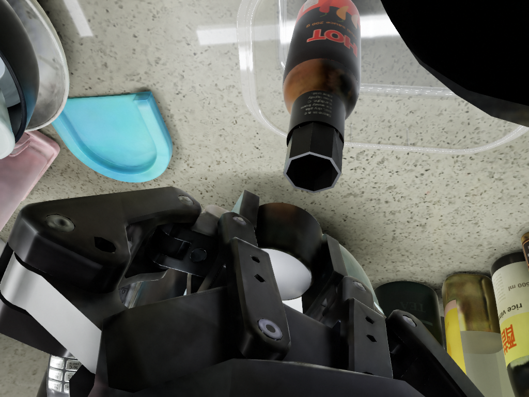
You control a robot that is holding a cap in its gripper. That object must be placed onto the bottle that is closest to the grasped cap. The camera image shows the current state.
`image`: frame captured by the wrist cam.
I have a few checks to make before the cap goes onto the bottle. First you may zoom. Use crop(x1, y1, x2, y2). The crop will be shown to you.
crop(170, 90, 400, 320)
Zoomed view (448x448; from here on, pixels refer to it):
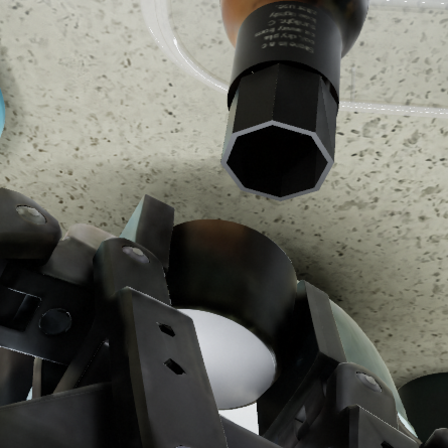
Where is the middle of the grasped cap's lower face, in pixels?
(221, 275)
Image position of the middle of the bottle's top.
(276, 163)
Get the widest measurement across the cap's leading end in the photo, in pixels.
152 px
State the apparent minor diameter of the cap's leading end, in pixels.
105 px
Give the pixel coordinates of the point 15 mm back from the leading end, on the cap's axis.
(207, 325)
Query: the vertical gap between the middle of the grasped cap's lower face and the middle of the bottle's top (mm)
37.3 mm
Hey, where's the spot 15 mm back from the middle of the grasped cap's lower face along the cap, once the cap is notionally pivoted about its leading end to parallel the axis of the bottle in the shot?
(212, 331)
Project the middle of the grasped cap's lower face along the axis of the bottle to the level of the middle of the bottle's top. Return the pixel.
(239, 157)
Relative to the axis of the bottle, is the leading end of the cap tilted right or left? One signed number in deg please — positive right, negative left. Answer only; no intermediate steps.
5
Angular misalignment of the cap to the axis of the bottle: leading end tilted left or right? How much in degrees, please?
Right, 5 degrees
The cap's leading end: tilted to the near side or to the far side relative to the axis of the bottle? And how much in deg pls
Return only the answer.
Far side, 7 degrees
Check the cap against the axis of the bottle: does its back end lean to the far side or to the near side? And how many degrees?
Near side, 7 degrees
